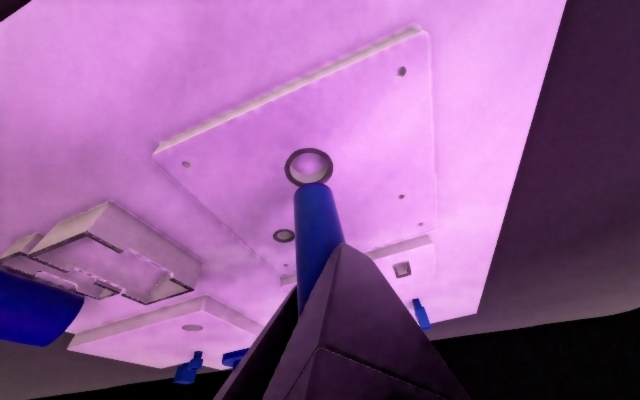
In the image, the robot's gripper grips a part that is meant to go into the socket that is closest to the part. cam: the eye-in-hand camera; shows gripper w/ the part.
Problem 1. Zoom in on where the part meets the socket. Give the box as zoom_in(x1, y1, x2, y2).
zoom_in(220, 120, 400, 300)
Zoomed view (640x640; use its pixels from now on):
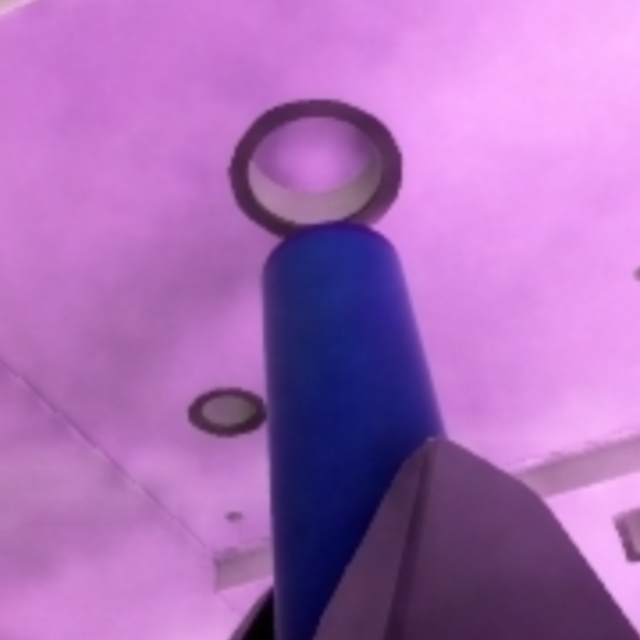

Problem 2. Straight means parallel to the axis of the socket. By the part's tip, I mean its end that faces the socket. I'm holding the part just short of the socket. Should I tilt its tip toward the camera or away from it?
Toward the camera.

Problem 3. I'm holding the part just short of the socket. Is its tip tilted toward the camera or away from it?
Away from the camera.

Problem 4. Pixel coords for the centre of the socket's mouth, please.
[316, 175]

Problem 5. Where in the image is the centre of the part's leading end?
[332, 277]

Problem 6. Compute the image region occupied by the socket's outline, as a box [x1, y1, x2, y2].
[247, 117, 383, 227]

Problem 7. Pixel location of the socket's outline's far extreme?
[321, 228]

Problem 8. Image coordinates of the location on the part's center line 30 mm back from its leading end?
[365, 497]

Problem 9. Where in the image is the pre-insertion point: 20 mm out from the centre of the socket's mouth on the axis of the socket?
[327, 283]

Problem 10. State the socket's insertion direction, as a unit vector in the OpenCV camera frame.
[-0.10, -0.68, 0.73]

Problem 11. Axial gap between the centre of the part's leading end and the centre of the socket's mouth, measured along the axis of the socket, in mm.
17.1 mm

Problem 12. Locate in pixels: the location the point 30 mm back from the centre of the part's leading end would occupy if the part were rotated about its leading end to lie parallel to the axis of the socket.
[358, 513]

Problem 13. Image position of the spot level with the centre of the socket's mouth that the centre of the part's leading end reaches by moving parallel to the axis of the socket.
[322, 187]
